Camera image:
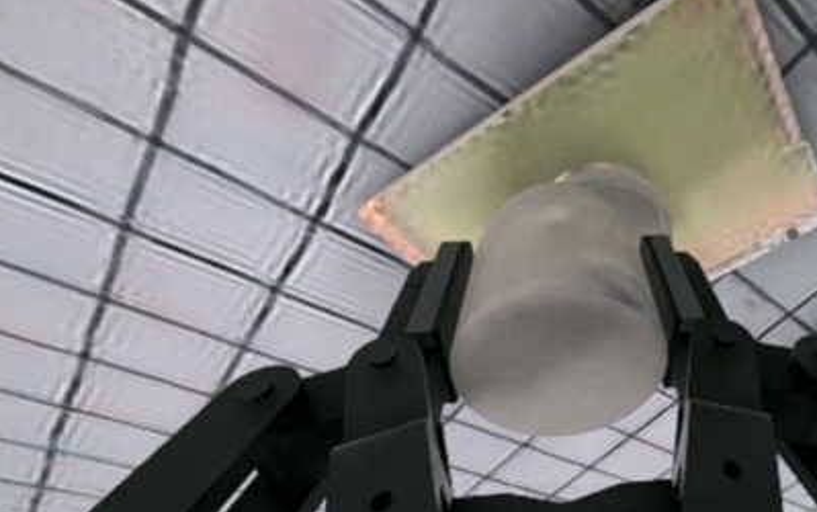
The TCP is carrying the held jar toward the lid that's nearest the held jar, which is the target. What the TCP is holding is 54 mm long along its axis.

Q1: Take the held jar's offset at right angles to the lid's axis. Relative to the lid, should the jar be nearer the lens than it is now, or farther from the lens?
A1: Farther

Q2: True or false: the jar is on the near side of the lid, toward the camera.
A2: True

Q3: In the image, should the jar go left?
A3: No

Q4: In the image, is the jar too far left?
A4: Yes

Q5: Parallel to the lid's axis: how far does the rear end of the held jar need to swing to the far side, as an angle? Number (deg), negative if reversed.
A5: 0

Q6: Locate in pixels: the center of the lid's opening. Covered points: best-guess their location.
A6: (603, 244)

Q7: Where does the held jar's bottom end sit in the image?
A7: (557, 242)

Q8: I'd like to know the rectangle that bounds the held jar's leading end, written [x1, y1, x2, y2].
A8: [490, 182, 622, 293]

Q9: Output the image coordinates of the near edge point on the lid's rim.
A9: (599, 184)

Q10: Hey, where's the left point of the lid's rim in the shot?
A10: (539, 251)

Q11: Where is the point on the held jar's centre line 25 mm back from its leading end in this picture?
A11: (559, 292)

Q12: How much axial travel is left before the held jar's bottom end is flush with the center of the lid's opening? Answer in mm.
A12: 2 mm

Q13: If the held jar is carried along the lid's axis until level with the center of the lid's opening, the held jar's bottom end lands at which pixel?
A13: (557, 238)

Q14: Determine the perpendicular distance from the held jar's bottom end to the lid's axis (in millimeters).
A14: 15

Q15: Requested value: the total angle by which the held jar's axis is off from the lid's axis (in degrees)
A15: 0
